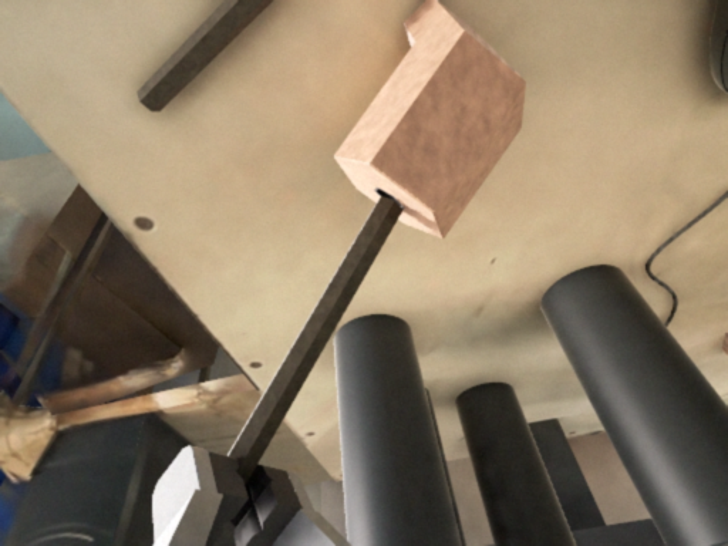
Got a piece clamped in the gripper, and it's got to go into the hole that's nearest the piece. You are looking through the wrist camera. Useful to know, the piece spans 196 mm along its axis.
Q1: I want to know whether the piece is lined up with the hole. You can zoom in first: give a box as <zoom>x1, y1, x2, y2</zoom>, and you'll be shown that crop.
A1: <zoom>320, 160, 470, 310</zoom>
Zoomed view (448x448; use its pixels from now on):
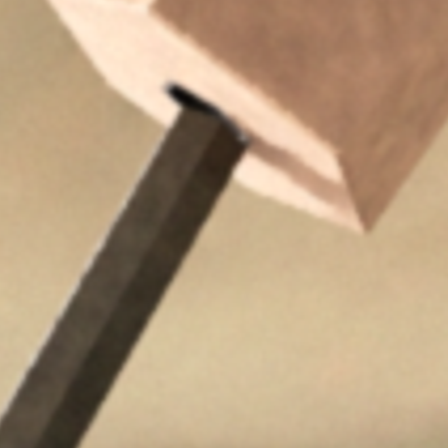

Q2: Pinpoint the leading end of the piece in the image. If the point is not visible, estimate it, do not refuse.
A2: (210, 132)

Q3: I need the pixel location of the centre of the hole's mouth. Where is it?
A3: (206, 114)

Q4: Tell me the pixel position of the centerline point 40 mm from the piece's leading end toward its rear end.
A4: (36, 432)

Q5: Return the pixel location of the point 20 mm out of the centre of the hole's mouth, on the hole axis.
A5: (109, 253)

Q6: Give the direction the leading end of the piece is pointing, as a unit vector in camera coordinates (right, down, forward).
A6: [0.49, -0.85, 0.18]

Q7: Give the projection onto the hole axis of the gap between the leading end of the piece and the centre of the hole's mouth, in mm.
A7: 2 mm

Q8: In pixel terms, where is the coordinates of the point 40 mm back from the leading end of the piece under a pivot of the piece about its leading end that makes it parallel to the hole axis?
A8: (11, 416)

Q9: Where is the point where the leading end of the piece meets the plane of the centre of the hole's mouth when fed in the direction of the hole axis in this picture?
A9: (219, 118)

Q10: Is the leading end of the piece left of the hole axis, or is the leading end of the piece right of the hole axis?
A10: Right

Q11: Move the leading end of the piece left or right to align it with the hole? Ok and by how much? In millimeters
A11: Left, 2 mm

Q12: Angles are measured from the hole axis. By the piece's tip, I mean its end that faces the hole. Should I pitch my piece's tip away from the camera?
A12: No.

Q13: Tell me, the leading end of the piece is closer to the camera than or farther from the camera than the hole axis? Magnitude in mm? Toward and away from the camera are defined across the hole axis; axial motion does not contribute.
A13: Hard to tell from this view: probably between 9 mm closer and 1 mm farther. A closer look or another angle would help.

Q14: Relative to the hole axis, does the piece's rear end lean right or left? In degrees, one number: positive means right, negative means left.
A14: +5

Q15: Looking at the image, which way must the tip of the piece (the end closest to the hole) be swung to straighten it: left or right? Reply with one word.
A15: right
